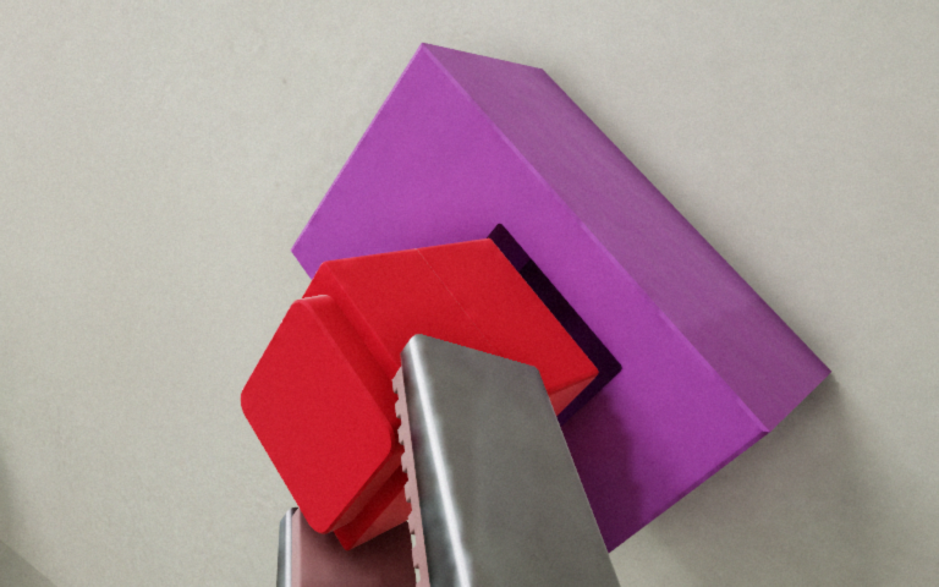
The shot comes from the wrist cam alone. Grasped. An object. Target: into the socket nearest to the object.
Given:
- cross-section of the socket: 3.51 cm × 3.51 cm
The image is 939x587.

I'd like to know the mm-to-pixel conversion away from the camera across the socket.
4.3

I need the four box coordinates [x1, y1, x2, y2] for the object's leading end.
[408, 236, 600, 473]

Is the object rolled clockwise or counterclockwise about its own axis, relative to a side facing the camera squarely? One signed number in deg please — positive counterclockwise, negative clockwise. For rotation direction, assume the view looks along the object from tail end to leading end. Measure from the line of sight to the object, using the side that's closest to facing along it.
25

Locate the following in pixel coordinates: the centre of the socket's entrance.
(502, 353)

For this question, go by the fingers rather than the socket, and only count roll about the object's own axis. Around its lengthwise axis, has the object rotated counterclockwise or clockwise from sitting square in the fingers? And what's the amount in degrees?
1° clockwise

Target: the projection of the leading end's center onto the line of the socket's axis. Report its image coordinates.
(493, 356)

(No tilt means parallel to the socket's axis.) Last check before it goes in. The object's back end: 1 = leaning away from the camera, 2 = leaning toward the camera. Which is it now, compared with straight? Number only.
1

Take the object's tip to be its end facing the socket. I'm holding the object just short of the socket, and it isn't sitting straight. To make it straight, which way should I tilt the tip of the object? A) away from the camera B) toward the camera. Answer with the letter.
A

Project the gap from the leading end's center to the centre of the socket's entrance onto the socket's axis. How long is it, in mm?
2.9 mm

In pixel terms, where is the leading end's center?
(495, 357)

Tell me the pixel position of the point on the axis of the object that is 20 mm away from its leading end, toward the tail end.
(420, 382)

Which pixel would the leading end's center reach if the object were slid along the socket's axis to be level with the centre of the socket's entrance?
(503, 354)

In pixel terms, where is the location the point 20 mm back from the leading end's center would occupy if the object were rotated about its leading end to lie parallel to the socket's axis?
(427, 380)
